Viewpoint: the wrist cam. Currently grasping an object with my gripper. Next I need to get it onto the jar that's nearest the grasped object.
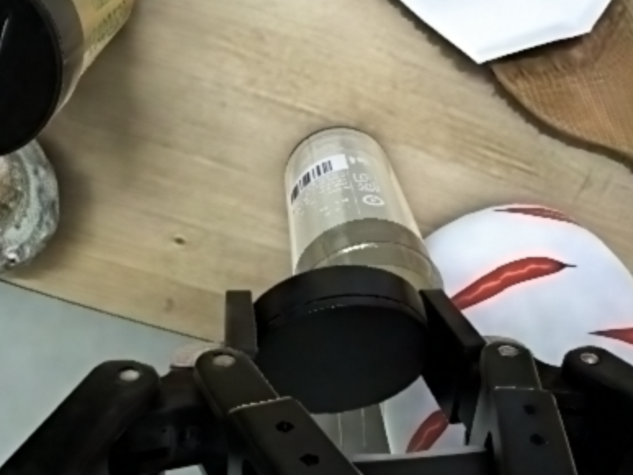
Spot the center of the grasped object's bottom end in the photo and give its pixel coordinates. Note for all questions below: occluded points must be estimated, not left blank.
[334, 328]
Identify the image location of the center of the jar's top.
[373, 321]
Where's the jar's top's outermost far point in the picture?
[381, 372]
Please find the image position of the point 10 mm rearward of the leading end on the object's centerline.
[338, 357]
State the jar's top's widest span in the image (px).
149
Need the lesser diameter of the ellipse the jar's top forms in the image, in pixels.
110
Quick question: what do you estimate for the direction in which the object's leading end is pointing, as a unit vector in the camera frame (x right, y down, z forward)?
[-0.02, -0.63, 0.77]
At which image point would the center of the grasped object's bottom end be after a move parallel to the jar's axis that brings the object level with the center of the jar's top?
[329, 301]
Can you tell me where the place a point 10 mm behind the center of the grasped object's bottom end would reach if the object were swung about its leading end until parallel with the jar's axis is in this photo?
[337, 353]
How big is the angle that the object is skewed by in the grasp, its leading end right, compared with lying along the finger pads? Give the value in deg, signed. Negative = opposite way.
-0.4
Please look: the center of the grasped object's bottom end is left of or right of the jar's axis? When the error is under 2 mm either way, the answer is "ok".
left
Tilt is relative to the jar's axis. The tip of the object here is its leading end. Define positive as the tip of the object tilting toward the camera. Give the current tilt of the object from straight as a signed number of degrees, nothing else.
10.4
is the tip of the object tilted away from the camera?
no
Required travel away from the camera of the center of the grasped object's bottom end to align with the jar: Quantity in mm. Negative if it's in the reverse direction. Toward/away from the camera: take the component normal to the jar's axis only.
11.3
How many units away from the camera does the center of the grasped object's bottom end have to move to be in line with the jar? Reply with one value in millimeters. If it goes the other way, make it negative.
11.3
